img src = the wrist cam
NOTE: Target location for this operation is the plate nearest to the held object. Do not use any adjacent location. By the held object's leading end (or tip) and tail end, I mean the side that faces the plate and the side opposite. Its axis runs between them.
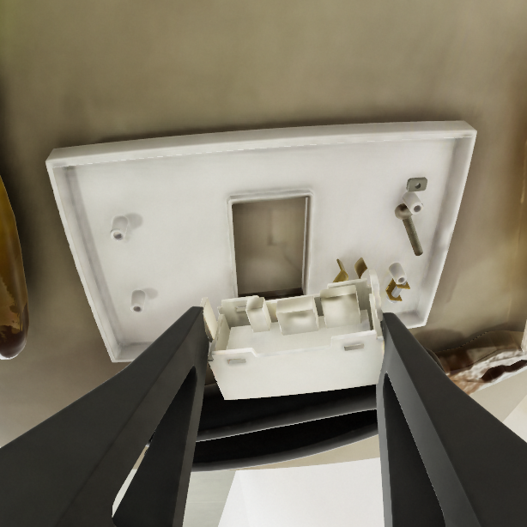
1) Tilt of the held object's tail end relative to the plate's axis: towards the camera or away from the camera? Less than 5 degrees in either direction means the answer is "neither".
towards
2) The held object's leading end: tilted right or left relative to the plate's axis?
right
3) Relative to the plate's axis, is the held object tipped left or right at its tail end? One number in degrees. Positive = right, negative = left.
-11.0
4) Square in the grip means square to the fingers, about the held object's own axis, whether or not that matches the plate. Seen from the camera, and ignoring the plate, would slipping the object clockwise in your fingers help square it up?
Yes
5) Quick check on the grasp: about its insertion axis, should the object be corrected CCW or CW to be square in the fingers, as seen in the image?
CW
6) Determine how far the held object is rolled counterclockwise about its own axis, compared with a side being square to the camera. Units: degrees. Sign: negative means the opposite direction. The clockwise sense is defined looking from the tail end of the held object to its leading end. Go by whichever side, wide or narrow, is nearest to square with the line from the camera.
13.6
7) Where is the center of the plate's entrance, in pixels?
[273, 264]
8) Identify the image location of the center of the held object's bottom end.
[298, 316]
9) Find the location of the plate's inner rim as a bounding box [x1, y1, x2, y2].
[50, 137, 471, 359]
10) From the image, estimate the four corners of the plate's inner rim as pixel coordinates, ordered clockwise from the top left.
[50, 167], [471, 137], [423, 323], [115, 359]
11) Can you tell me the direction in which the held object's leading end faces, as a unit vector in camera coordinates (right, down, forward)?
[0.06, -0.42, 0.91]
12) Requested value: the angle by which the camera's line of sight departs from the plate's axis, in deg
41.3 degrees
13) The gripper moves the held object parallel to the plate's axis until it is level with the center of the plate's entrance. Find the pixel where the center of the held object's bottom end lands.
[284, 263]
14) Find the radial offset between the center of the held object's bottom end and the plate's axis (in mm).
3.6 mm
